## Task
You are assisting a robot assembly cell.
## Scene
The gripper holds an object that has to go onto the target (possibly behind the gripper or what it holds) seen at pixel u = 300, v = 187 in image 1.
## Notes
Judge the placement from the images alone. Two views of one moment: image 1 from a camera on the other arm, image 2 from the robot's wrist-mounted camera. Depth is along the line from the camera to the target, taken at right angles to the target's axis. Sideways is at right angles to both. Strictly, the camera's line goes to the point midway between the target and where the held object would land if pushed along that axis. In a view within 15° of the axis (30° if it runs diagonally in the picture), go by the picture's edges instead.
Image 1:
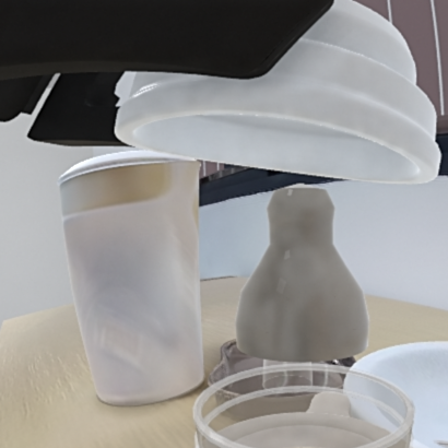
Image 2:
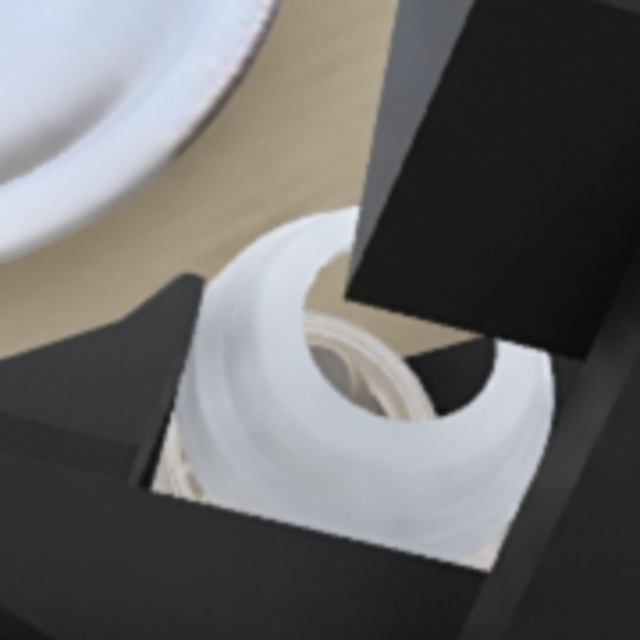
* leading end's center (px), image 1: [276, 152]
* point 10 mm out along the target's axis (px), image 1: [299, 135]
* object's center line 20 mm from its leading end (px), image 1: [294, 48]
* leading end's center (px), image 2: [360, 401]
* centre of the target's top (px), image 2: [318, 376]
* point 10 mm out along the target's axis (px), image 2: [328, 358]
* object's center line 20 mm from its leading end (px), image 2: [396, 339]
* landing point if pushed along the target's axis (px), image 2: [354, 410]
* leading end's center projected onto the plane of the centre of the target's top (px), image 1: [276, 183]
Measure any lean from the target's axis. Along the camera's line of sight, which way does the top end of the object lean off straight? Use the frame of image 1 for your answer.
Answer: Toward the camera
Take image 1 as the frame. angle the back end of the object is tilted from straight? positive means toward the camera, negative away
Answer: +3°
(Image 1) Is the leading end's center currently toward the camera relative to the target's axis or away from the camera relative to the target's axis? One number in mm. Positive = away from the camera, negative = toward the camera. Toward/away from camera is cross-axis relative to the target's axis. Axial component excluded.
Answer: -5.7
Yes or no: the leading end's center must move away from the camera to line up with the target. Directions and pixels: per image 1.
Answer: yes
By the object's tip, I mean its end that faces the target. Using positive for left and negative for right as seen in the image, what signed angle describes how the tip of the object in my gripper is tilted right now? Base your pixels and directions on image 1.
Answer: 10°
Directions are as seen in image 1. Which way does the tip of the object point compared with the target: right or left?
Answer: Left
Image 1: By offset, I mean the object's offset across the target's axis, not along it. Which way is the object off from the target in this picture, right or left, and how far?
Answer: Left, 4.0 mm
